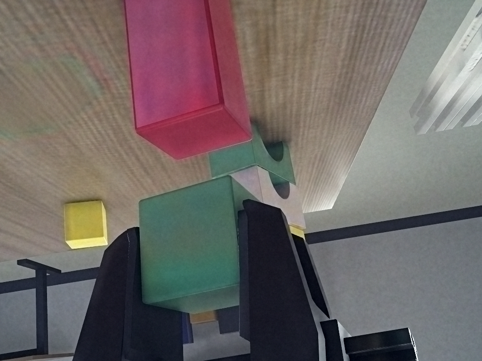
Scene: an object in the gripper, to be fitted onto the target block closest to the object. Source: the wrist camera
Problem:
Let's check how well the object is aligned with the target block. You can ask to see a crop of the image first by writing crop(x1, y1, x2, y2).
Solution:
crop(80, 60, 370, 350)
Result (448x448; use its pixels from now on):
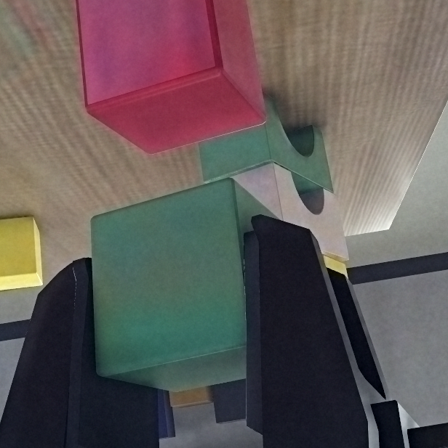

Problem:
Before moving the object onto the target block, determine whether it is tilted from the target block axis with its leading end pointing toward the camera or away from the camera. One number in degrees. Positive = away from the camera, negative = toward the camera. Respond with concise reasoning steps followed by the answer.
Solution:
Leading end at (193, 219)
20 mm back along its center line: (203, 318)
If it were straight, that would be at (206, 320)
The difference has a component of 1.6 px toward the camera
At about 0.84 px/mm, that's 1.6 / 0.84 = 1.9 mm
Its back end leans asin(1.9 / 20) = 5° that way, so its leading end points away from the camera
Final answer: 5

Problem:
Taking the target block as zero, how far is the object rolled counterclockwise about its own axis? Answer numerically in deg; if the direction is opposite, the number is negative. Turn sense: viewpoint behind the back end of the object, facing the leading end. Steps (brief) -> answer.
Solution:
Across its leading end, its midline runs from (128, 236) to (261, 200)
Matched to the target block, that would run from (126, 235) to (263, 201)
So it's rolled about 3° counterclockwise
Final answer: 3

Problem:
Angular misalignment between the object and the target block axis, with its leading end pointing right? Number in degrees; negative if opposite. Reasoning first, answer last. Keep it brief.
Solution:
Leading end at (193, 219)
20 mm back along its center line: (203, 318)
If it were straight, that would be at (206, 320)
The difference has a component of 3.3 px left
At about 5.36 px/mm, that's 3.3 / 5.36 = 0.6 mm
Its back end leans asin(0.6 / 20) = 2° that way, so its leading end points right
Final answer: 2

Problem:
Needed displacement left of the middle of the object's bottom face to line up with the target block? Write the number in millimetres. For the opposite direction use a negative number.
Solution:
-0.4

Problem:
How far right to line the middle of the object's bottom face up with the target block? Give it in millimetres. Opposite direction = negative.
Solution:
0.4

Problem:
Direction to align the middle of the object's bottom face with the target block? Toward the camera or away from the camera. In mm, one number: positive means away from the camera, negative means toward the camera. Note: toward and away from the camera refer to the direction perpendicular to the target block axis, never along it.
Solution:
0.1

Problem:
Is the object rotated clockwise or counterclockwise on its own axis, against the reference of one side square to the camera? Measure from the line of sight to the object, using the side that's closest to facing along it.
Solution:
Counterclockwise

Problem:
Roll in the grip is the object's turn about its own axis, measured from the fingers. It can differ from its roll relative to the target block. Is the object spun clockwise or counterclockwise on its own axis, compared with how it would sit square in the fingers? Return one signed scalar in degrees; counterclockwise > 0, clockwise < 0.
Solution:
0

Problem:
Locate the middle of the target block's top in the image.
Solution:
(181, 119)

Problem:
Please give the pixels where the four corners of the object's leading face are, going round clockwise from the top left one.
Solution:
(87, 215), (231, 173), (287, 223), (163, 255)

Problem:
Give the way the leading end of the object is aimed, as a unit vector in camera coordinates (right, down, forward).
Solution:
[-0.12, -0.91, 0.41]

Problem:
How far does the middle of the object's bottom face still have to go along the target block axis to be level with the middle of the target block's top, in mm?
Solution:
21.7 mm

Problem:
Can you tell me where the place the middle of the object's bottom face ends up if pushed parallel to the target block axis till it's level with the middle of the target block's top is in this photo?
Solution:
(179, 119)

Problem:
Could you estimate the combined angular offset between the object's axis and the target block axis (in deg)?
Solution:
6°
